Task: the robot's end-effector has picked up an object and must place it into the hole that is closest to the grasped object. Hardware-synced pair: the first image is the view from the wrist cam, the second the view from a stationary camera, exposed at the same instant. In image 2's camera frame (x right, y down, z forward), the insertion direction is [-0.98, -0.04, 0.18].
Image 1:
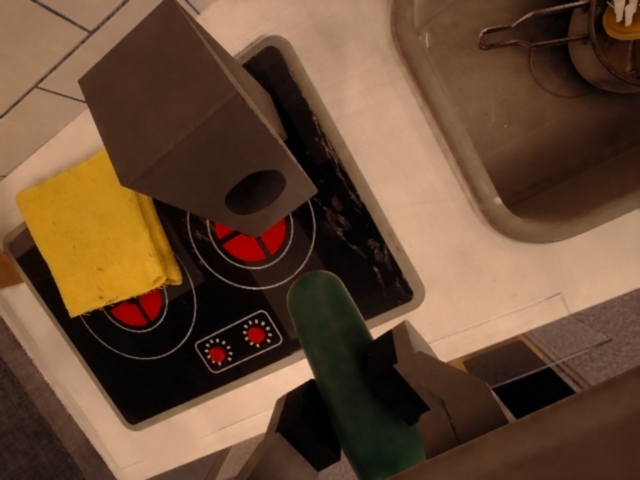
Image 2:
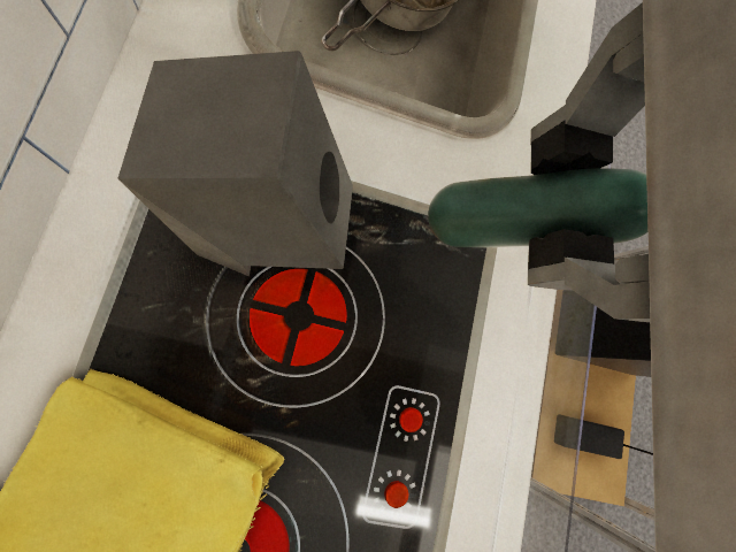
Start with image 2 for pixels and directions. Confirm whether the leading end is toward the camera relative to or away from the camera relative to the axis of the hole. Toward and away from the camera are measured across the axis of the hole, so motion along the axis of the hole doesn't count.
Away
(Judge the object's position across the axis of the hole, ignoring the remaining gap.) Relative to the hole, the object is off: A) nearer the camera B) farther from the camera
B
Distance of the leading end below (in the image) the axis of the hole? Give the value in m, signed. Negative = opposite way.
0.0103
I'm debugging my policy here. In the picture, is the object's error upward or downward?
Downward
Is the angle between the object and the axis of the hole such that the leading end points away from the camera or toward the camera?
Away
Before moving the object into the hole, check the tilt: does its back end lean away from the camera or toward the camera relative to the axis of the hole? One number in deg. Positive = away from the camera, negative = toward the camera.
-13
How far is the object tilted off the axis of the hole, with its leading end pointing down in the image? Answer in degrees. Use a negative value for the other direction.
4
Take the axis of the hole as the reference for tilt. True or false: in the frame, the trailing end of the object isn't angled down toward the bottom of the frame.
True
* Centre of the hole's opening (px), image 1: (257, 193)
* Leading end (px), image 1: (306, 276)
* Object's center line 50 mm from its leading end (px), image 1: (368, 409)
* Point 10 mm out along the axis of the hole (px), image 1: (269, 212)
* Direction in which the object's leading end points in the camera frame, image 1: [-0.41, -0.75, 0.52]
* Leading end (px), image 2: (429, 216)
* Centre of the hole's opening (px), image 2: (330, 187)
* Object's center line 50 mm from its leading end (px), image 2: (582, 208)
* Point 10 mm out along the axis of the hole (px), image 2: (357, 187)
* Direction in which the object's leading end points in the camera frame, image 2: [-0.91, -0.01, 0.41]
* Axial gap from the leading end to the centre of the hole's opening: 0.0348 m
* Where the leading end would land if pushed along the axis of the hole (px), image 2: (338, 215)
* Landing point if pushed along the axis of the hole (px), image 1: (266, 210)
